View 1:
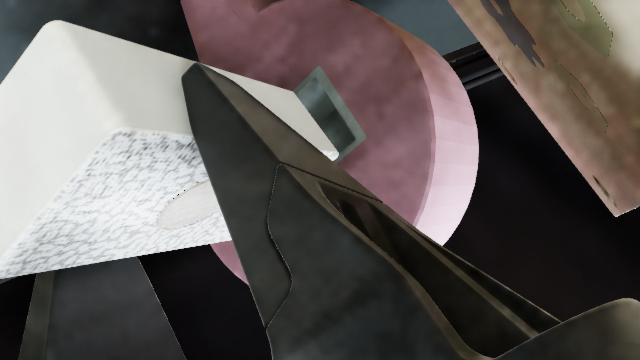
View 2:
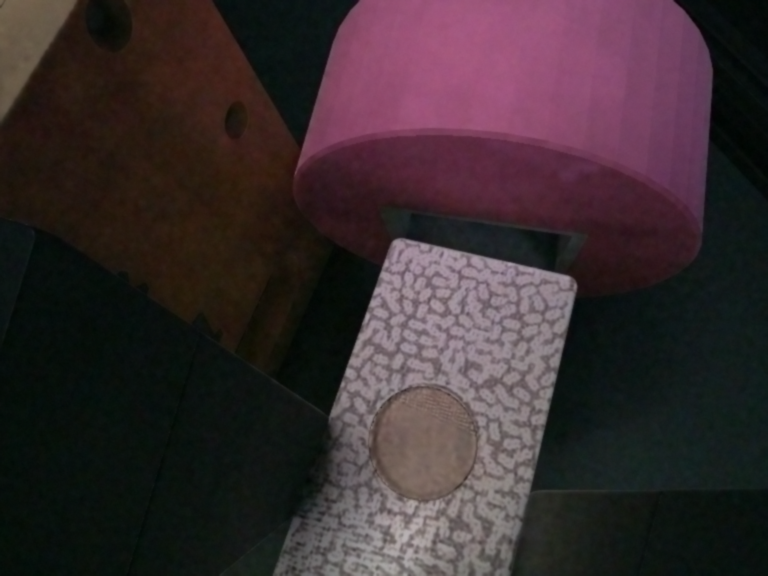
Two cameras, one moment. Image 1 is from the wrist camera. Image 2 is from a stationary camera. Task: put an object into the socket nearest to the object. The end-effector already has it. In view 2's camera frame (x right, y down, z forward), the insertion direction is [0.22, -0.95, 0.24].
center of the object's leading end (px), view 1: x=270, y=166
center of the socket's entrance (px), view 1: x=289, y=149
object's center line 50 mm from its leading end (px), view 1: x=121, y=159
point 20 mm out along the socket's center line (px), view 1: x=240, y=144
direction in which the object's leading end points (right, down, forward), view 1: [0.45, 0.00, 0.90]
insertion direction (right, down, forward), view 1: [0.55, 0.00, 0.83]
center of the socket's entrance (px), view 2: x=477, y=241
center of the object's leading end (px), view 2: x=482, y=275
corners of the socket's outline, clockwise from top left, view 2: x=390, y=210, x=573, y=236, x=554, y=269, x=402, y=246
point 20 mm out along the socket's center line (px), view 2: x=461, y=327
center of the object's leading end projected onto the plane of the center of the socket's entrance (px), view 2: x=489, y=235
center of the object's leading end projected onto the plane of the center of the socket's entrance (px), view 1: x=290, y=167
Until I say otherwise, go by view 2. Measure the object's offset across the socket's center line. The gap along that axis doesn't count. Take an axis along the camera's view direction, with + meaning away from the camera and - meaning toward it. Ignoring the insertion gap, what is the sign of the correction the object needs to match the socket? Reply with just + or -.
+
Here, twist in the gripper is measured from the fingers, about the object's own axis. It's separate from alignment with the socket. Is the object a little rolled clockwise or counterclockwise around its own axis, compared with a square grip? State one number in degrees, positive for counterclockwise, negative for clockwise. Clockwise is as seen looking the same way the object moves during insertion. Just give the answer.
1
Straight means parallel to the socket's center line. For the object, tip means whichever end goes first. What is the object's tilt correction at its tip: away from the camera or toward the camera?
The tip needs 4° toward the camera.
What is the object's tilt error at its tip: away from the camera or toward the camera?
The tip is off by 4° away from the camera.
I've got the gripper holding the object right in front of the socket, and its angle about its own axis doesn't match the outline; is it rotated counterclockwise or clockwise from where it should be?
It's rotated 3° counterclockwise from where it should be.
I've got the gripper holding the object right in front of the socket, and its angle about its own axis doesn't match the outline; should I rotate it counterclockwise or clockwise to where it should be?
Rotate it 3° clockwise.
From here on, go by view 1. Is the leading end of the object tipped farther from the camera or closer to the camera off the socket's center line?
farther
